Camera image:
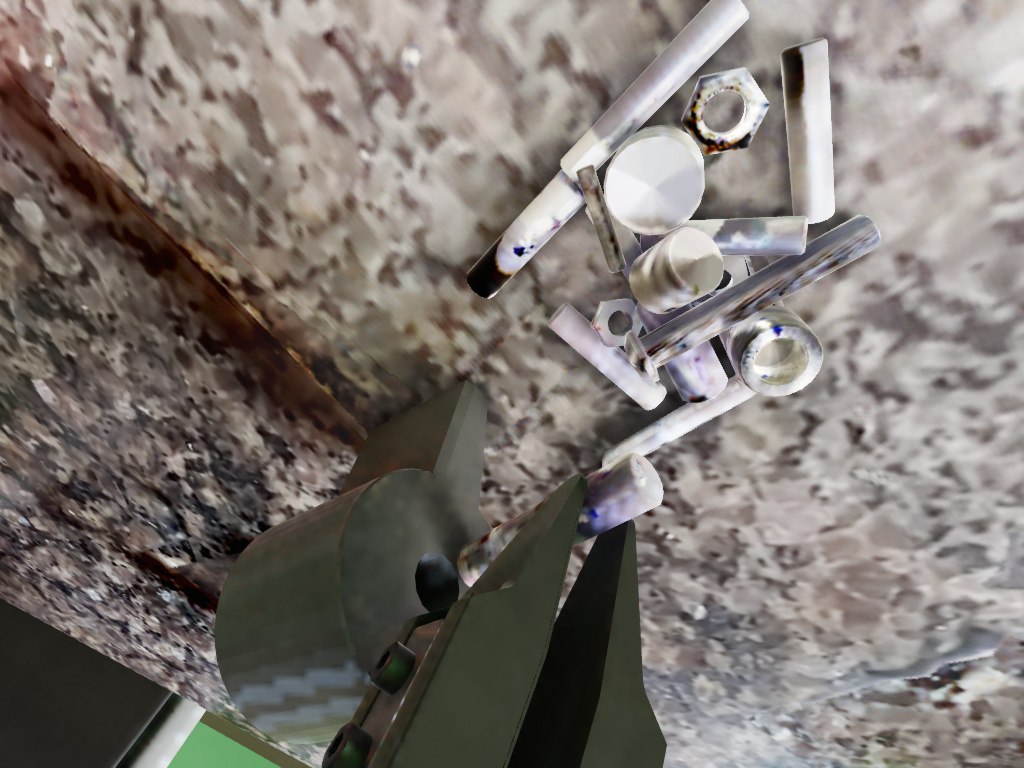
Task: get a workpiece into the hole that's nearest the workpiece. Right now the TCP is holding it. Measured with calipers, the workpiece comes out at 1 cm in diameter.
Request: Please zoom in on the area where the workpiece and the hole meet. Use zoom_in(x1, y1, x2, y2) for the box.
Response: zoom_in(390, 510, 540, 660)
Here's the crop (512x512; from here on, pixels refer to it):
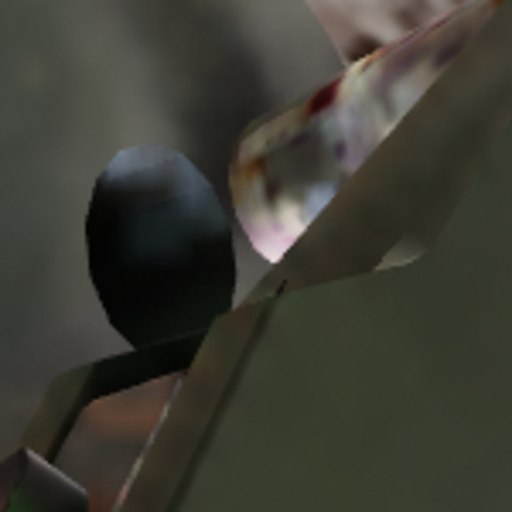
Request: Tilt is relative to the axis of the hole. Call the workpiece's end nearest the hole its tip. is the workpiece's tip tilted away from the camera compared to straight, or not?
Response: yes
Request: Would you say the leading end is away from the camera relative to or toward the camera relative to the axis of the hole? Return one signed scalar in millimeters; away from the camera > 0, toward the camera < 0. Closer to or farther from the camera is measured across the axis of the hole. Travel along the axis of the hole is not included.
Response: 9.7
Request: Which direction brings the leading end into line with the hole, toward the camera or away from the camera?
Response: toward
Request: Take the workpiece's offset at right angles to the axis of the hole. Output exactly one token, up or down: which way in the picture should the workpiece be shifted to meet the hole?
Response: down
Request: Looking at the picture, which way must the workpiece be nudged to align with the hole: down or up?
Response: Down
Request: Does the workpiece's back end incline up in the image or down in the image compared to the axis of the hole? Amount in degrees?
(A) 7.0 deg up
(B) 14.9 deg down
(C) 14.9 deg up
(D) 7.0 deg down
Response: A
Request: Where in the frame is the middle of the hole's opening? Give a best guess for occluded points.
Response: (163, 251)
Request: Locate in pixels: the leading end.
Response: (284, 198)
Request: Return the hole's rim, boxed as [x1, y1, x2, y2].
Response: [85, 143, 236, 363]
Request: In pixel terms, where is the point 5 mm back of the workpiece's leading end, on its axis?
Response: (338, 170)
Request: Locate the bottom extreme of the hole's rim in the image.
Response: (191, 362)
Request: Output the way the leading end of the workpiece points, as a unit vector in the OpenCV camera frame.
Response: [-0.69, 0.51, 0.52]
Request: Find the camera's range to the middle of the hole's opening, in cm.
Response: 12.0 cm
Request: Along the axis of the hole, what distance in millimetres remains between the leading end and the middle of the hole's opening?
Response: 1.6 mm
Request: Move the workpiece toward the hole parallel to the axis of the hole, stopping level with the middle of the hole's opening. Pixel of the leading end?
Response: (264, 204)
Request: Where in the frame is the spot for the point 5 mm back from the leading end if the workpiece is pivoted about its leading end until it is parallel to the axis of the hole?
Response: (347, 178)
